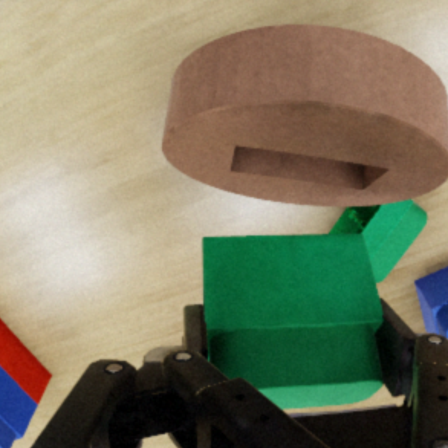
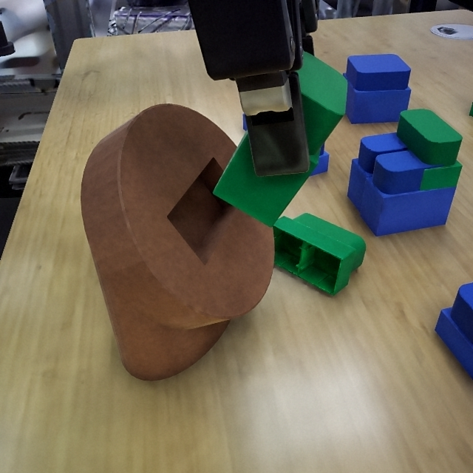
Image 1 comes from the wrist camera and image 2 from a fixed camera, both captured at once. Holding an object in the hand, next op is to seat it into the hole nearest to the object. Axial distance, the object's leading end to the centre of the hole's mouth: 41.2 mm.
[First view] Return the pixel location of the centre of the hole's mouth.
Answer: (306, 169)
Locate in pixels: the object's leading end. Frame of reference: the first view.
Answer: (280, 257)
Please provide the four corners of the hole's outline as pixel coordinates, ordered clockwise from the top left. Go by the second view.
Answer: (213, 156), (244, 200), (205, 266), (166, 216)
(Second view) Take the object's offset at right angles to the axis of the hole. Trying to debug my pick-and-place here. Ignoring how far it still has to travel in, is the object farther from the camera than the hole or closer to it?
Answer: Closer
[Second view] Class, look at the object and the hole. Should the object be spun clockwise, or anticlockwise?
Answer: clockwise
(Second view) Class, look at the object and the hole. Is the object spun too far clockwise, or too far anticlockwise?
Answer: anticlockwise
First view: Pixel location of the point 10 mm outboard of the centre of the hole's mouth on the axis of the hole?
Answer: (304, 191)
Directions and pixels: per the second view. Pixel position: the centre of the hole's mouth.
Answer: (209, 207)
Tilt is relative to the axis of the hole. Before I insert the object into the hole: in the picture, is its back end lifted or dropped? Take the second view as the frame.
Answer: Lifted
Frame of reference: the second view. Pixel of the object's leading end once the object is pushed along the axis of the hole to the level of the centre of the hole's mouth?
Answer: (195, 206)
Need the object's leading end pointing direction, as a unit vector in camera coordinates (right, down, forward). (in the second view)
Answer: [-0.46, 0.68, 0.57]
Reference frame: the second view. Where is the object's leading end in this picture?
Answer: (254, 180)
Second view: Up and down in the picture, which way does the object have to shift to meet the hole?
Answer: Down
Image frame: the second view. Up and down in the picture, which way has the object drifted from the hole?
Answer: Up
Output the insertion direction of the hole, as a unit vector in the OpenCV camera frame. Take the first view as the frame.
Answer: [0.13, -0.99, 0.12]
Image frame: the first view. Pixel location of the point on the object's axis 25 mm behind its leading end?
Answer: (287, 313)
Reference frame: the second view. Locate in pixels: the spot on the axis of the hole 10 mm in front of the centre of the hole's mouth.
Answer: (222, 201)
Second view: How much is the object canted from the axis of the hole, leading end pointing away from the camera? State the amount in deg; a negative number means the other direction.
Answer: 2
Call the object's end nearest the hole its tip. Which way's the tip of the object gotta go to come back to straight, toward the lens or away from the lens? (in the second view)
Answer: Toward
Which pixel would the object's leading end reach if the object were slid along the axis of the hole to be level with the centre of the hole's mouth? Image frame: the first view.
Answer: (288, 161)
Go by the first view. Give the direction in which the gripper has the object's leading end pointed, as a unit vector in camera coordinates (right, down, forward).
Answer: [0.00, -0.83, 0.56]
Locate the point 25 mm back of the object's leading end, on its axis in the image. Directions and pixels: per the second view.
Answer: (280, 140)
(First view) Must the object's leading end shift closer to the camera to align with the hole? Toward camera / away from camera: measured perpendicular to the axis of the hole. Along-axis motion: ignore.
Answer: No
